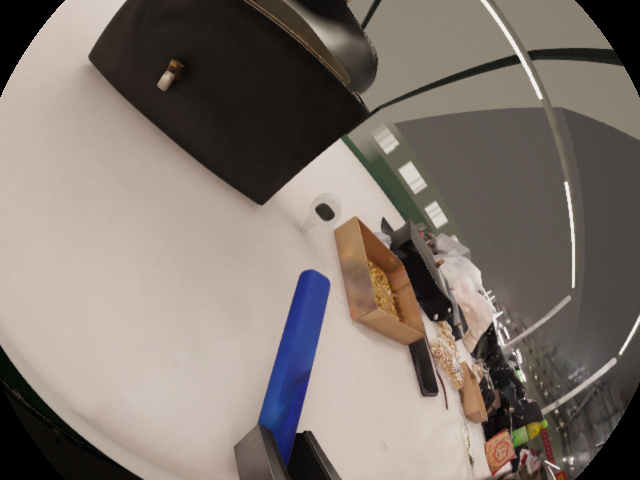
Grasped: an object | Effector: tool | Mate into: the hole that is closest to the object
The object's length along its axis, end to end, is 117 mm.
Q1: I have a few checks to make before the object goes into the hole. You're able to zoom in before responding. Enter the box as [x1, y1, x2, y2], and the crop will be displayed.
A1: [200, 170, 450, 420]
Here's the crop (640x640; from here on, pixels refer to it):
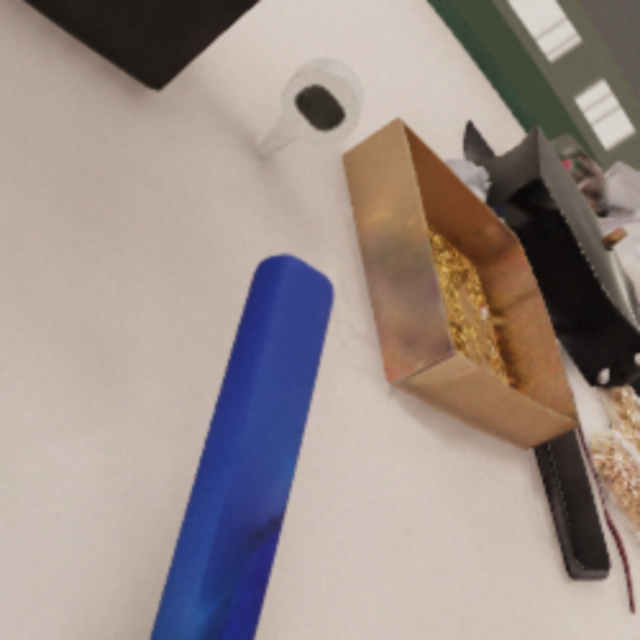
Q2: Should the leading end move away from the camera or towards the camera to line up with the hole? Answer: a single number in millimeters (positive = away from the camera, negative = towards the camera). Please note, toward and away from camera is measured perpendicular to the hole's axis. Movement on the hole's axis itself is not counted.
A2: 7.2
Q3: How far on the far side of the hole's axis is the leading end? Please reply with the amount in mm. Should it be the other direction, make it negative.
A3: -7.2
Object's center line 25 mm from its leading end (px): [273, 363]
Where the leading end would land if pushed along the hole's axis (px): [346, 100]
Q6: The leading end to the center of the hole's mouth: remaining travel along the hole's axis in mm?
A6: Can't tell exactly at this size: roughly 107 to 134 mm. A closer look would settle it.
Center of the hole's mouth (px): [320, 108]
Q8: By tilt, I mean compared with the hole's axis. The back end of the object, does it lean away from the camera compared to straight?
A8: Yes
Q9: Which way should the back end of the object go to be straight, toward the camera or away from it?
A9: Toward the camera, by 27°.
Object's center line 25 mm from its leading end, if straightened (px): [278, 333]
